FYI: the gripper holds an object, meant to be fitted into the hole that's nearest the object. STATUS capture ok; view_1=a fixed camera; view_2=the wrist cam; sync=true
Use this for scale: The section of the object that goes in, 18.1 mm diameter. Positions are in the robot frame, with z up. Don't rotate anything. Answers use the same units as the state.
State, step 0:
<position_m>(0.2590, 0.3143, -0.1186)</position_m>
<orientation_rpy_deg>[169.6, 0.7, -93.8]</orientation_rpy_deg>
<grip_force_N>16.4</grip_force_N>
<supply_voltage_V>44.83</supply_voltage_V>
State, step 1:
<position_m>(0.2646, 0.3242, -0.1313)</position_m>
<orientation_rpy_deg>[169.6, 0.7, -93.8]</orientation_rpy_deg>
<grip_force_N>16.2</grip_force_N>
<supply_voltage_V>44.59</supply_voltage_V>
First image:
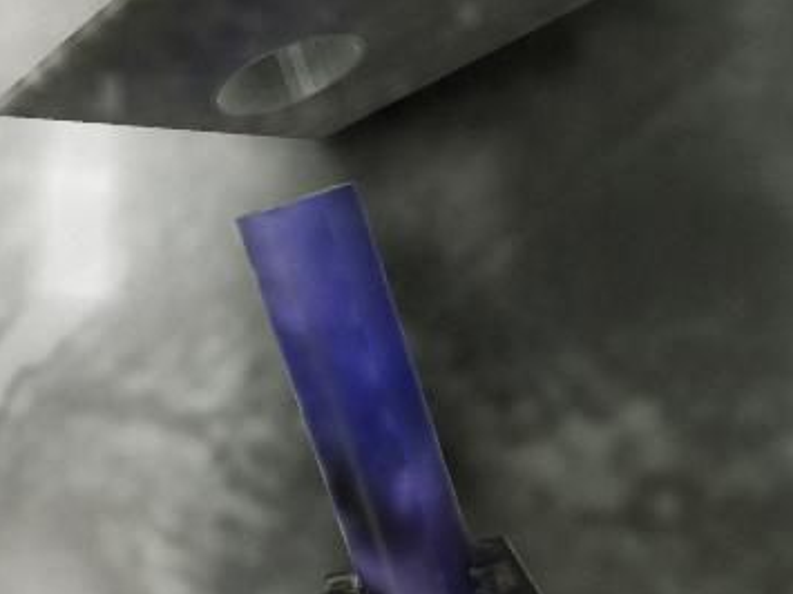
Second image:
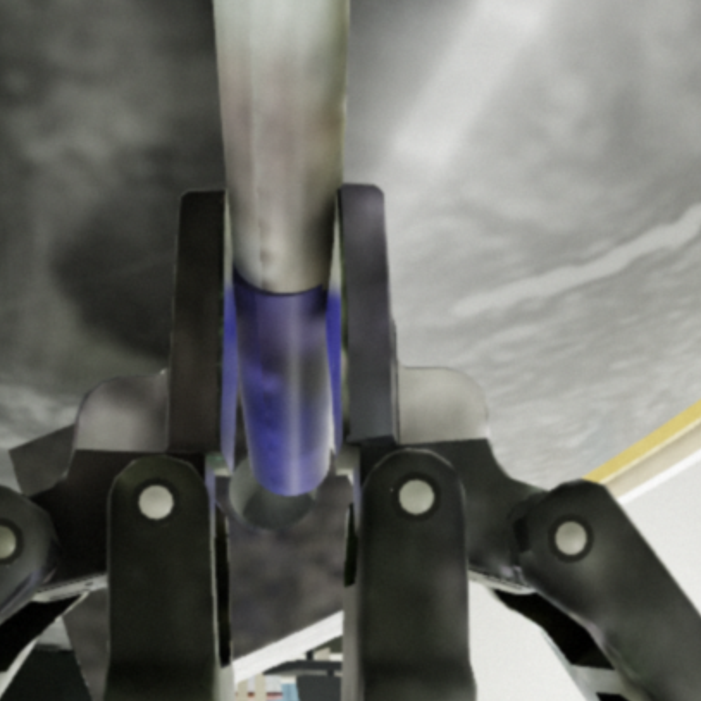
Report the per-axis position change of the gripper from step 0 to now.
(0.0056, 0.0099, -0.0127)

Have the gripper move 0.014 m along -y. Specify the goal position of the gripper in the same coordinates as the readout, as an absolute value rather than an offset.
(0.2646, 0.3102, -0.1313)
